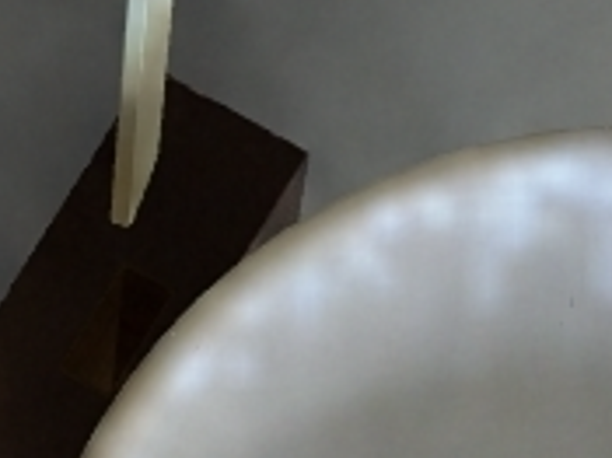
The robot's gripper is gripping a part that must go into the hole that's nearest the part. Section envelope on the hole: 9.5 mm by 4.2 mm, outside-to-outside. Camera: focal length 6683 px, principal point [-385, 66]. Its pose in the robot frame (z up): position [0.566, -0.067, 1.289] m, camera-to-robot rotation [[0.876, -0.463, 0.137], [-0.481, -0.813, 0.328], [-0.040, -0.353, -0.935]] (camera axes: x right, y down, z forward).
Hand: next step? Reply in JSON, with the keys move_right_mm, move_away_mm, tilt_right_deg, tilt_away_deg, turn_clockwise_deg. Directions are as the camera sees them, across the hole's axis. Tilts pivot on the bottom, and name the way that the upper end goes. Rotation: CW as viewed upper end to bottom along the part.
{"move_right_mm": -0.3, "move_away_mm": -5.2, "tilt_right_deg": 0, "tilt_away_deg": 0, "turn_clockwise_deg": 10}
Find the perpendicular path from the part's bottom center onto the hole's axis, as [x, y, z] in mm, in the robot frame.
[-3.3, -4.1, 0.0]
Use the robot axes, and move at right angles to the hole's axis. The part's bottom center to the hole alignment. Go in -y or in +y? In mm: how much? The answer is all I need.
-y, 4.1 mm
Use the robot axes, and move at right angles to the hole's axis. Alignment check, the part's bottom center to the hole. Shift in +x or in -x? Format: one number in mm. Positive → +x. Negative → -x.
-3.3
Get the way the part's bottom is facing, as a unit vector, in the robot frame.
[0.00, 0.00, -1.00]
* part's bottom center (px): [133, 192]
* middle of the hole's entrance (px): [117, 329]
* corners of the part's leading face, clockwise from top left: [140, 150], [157, 157], [127, 234], [109, 227]
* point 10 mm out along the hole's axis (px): [121, 287]
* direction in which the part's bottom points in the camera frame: [0.04, 0.35, 0.93]
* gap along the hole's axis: 16.7 mm
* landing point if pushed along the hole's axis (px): [126, 265]
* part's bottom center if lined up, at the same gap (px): [123, 258]
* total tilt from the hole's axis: 0 degrees
